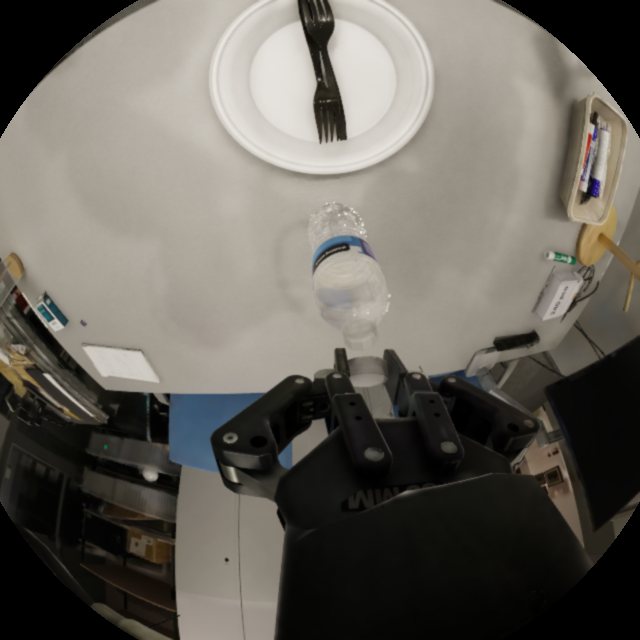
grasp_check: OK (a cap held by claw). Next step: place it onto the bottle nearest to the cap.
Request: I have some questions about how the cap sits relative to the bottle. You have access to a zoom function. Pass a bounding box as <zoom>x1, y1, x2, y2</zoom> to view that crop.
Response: <zoom>300, 310, 400, 410</zoom>
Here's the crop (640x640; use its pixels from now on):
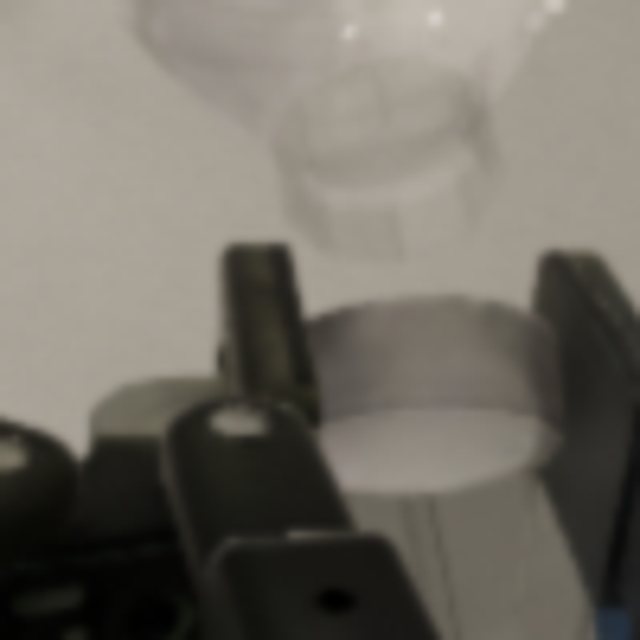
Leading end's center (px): [414, 346]
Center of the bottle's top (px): [395, 198]
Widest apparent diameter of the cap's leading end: 286 px
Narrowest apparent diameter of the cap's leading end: 102 px
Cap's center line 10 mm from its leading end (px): [419, 438]
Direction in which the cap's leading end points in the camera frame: [0.03, -0.86, 0.51]
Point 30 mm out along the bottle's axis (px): [445, 434]
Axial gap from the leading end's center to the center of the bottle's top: 17 mm
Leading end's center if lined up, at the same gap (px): [423, 326]
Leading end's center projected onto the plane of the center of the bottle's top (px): [388, 218]
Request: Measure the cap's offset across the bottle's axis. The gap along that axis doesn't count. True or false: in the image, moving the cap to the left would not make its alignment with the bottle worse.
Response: False
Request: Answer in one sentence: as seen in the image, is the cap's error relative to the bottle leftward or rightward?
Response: Its error is leftward.
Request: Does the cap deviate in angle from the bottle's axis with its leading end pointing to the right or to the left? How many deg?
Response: 8° right
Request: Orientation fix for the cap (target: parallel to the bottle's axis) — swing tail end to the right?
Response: Yes
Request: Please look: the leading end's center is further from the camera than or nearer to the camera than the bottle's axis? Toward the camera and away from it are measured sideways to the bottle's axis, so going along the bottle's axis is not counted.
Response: Further
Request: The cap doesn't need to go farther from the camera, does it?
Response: No, it doesn't.
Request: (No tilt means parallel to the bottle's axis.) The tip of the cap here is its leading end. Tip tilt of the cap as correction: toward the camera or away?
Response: As correction, the tip should be tilted 12° away from the camera.
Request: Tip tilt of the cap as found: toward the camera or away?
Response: As found, the tip is tilted 12° toward the camera.
